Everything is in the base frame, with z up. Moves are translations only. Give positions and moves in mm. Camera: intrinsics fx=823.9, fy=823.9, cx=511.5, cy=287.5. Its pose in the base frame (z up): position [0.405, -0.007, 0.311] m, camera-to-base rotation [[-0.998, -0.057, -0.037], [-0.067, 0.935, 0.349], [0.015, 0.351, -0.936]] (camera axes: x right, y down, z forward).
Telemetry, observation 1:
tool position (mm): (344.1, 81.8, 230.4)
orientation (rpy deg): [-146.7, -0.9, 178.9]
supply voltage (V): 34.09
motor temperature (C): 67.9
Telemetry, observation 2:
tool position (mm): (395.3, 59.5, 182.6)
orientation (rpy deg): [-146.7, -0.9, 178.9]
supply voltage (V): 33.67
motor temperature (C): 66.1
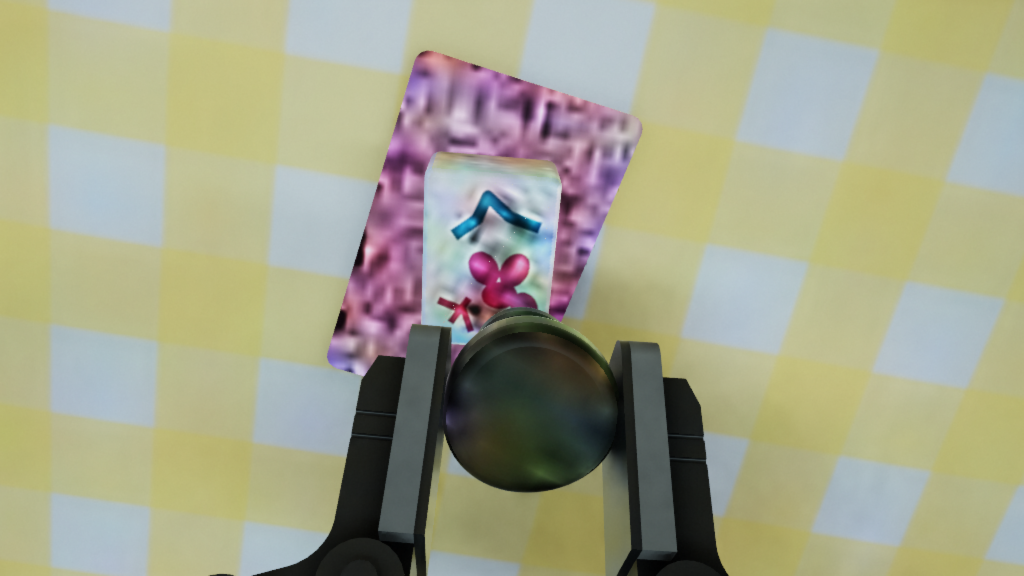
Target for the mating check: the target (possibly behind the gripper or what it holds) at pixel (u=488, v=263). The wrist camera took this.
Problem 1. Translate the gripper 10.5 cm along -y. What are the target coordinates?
(395.3, -45.5, 182.6)
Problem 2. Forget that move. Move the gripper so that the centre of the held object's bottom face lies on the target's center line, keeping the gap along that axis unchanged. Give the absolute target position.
(403.3, 51.4, 182.6)
